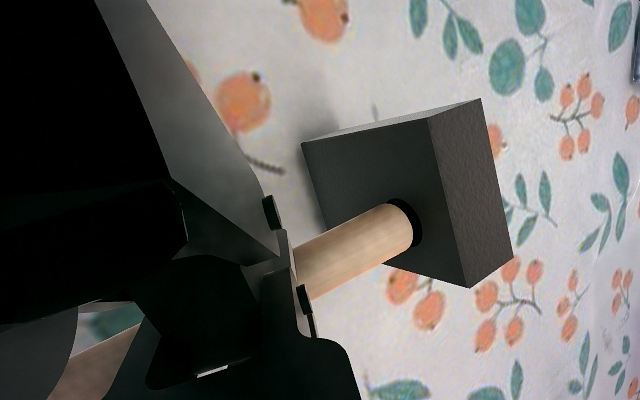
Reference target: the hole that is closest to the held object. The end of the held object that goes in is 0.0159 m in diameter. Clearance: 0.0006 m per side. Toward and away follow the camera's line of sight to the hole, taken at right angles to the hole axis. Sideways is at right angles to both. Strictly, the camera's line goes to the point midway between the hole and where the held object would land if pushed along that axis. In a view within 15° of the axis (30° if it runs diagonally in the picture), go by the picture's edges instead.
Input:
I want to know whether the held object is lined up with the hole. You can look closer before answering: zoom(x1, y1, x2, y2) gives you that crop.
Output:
zoom(290, 140, 460, 310)
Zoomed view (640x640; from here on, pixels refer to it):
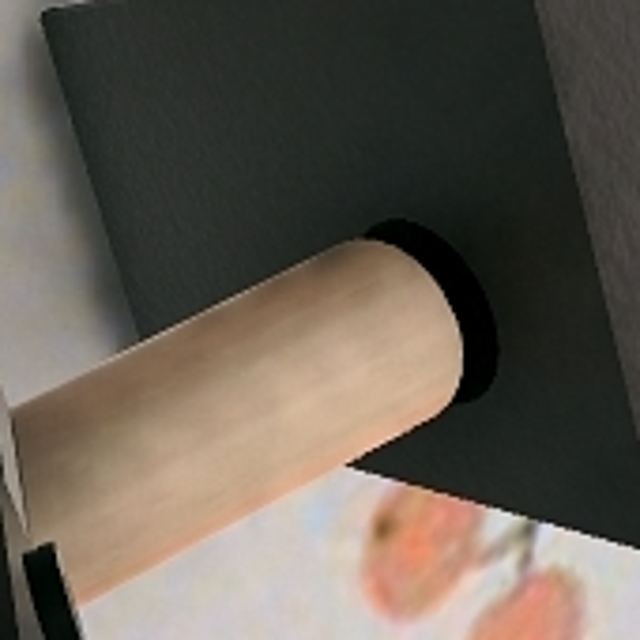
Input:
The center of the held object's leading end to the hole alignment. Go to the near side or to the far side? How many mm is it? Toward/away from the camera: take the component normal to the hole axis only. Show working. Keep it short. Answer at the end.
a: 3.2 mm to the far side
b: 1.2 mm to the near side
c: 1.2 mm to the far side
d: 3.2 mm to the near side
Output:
Leading end at (422, 310), hole at (422, 312)
Gap along the axis ≈ 2.3 mm
Pushed straight in, it lands at (442, 300)
Its miss has a component of 22.8 px to the near side
Scale that way ≈ 7.1 px/mm
Offset = 22.8 / 7.1 = 3.2 mm
So: a
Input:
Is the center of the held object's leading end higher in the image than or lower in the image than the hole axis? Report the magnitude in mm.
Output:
higher, 0.2 mm
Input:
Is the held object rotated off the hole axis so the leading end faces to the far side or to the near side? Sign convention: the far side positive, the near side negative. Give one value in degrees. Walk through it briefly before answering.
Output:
If it were straight, the held object would be seen about 54° from end-on
It's seen about 58° from end-on
Its rear end leans 58 - 54 = 4° to the far side, so its leading end points to the near side
So: -4
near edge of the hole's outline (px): (479, 282)
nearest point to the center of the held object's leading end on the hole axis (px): (403, 322)
